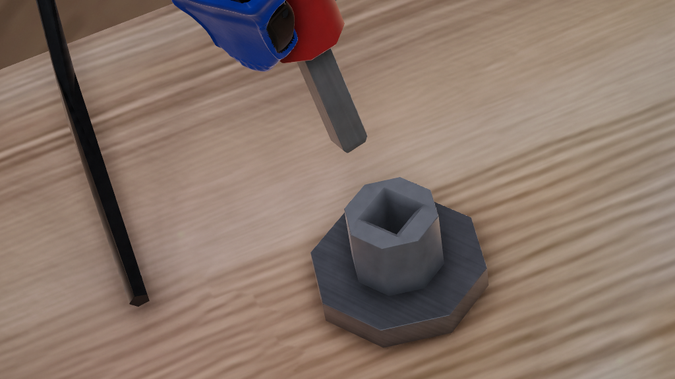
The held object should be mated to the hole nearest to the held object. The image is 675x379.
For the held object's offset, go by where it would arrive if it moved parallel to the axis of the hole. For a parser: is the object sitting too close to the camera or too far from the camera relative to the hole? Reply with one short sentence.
It is too far from the camera.

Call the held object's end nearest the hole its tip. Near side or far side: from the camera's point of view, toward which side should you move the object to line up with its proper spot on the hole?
Near side

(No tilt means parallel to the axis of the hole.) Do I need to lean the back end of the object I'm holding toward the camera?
Yes.

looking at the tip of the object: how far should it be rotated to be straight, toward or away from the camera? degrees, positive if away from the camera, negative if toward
+11°

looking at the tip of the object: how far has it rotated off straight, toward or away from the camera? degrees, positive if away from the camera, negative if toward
-11°

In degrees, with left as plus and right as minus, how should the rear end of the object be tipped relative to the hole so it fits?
-12°

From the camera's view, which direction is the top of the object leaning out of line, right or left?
Left

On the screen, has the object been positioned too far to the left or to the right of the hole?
It has been positioned too far to the left.

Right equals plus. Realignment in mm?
8 mm

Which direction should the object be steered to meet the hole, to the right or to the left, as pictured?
It should be steered to the right.

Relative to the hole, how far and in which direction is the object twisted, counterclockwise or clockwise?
It's twisted 23° clockwise.

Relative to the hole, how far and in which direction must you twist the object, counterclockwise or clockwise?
Twist it 23° counterclockwise.
